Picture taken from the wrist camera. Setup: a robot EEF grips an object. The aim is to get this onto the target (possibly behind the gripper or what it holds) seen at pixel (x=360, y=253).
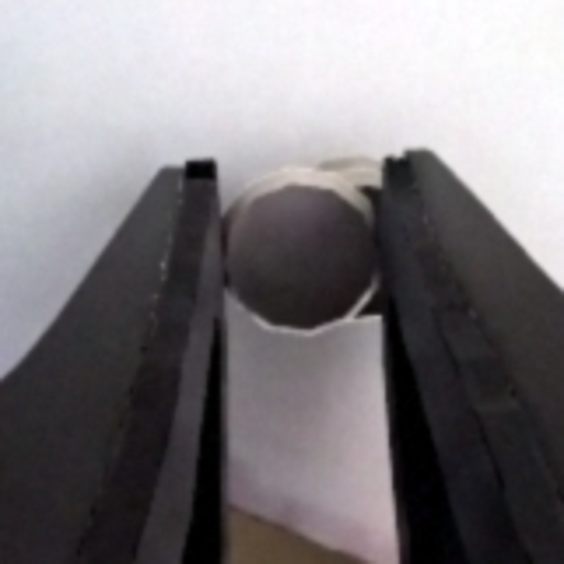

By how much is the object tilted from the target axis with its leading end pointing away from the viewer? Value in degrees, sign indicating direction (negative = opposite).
+4
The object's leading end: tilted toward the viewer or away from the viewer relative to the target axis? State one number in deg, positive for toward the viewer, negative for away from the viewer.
-4
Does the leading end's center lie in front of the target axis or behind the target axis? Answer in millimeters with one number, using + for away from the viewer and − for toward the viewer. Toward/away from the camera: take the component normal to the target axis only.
-2.5
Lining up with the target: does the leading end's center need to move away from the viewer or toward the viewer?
away
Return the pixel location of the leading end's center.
(300, 246)
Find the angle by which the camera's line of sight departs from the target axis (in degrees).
18°
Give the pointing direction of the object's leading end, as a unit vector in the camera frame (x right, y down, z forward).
[-0.02, -0.07, 1.00]
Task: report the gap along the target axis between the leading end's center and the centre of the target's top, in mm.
3.0 mm
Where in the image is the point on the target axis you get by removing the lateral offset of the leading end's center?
(362, 262)
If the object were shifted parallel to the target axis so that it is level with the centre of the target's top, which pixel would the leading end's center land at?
(299, 237)
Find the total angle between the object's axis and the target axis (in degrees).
4°
